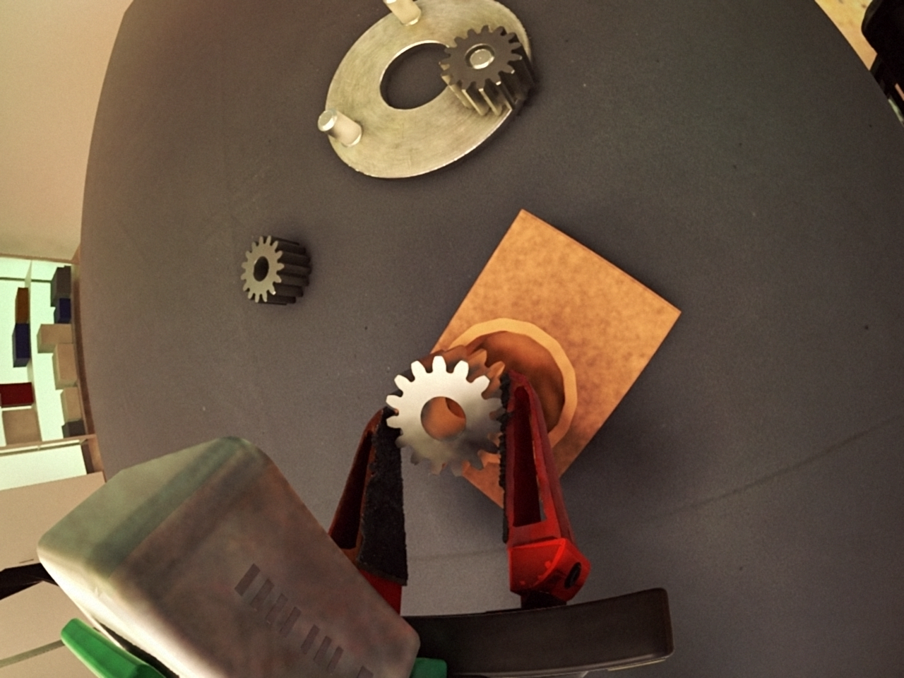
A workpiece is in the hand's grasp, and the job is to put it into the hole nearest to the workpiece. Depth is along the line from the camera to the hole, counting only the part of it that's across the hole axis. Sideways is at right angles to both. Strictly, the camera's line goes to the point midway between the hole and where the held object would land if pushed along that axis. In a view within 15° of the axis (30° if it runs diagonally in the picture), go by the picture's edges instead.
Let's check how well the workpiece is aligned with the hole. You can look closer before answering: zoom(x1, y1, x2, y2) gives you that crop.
zoom(310, 300, 620, 610)
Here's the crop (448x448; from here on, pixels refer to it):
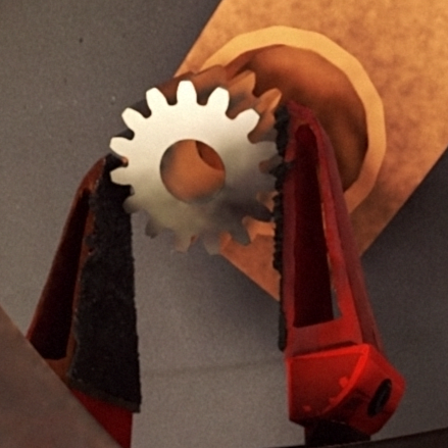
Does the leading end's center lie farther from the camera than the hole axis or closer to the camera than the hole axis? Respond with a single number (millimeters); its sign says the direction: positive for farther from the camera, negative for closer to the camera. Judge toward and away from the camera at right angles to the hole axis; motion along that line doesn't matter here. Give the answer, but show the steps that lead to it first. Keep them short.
Leading end at (223, 143), hole at (279, 134)
Gap along the axis ≈ 4.9 mm
Pushed straight in, it lands at (229, 140)
Its miss has a component of 48.2 px farther from the camera
Scale that way ≈ 3.49 px/mm
Offset = 48.2 / 3.49 = 13.8 mm
=> 13.8
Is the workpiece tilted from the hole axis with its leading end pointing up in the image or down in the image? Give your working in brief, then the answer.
Leading end at (223, 143)
20 mm back along its center line: (199, 165)
If it were straight, that would be at (191, 155)
The difference has a component of 12.5 px down in the image
At about 4.25 px/mm, that's 12.5 / 4.25 = 2.9 mm
Its back end leans asin(2.9 / 20) = 8° that way, so its leading end points up in the image
=> Up
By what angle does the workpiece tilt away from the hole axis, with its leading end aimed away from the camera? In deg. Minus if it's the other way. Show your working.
Leading end at (223, 143)
20 mm back along its center line: (199, 165)
If it were straight, that would be at (191, 155)
The difference has a component of 3.1 px closer to the camera
At about 3.81 px/mm, that's 3.1 / 3.81 = 0.8 mm
Its back end leans asin(0.8 / 20) = 2° that way, so its leading end points farther from the camera
=> 2
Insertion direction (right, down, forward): [0.40, 0.00, 0.92]
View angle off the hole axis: 18°
